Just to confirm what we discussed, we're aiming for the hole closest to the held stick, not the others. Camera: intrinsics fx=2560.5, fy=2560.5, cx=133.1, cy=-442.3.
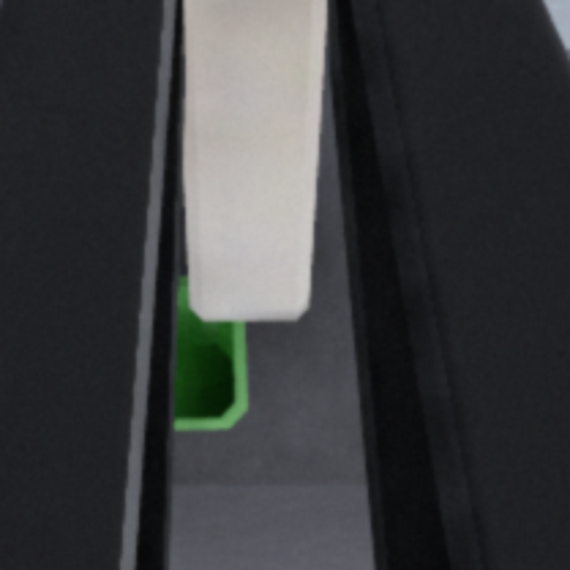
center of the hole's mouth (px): (160, 352)
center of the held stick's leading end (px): (248, 270)
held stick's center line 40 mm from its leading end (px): (249, 54)
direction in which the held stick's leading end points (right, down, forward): [0.03, 0.58, 0.81]
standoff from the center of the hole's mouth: 12.3 mm
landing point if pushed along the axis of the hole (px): (247, 321)
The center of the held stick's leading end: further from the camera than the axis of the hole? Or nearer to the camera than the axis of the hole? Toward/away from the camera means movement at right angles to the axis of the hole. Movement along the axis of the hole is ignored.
further
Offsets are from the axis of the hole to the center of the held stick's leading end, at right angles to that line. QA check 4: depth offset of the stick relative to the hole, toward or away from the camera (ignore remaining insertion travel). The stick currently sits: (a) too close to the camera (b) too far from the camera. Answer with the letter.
b
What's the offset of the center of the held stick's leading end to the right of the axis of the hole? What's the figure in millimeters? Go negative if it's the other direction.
7.2
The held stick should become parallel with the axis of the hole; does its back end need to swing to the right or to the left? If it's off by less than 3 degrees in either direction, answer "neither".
neither
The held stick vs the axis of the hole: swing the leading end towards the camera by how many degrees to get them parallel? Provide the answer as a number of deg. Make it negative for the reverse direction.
-1
